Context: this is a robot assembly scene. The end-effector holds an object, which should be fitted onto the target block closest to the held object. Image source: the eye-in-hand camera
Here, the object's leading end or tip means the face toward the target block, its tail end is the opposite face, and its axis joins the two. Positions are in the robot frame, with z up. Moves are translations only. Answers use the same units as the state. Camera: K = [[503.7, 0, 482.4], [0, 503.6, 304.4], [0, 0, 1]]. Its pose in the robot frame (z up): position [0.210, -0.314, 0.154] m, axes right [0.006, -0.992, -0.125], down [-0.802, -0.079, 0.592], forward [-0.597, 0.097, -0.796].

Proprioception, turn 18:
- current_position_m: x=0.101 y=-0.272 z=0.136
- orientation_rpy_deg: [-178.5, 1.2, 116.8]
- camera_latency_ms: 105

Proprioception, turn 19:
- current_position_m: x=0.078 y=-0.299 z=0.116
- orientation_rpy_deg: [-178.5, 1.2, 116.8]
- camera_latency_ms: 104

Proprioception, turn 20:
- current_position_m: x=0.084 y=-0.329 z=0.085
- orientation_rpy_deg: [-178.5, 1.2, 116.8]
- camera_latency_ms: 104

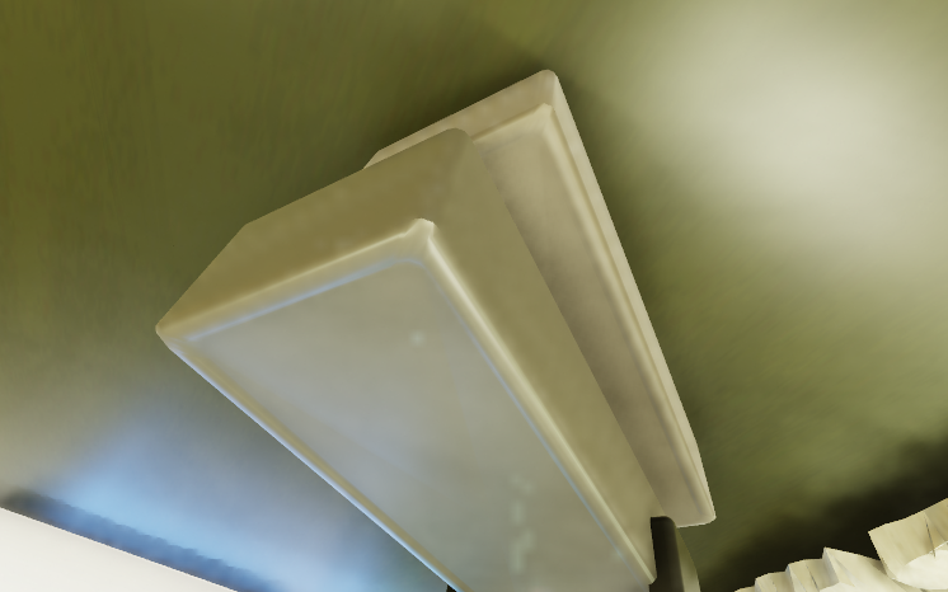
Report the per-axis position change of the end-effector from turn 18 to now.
x=-0.017 y=-0.057 z=-0.051
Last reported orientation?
[-178.5, 1.2, 116.8]
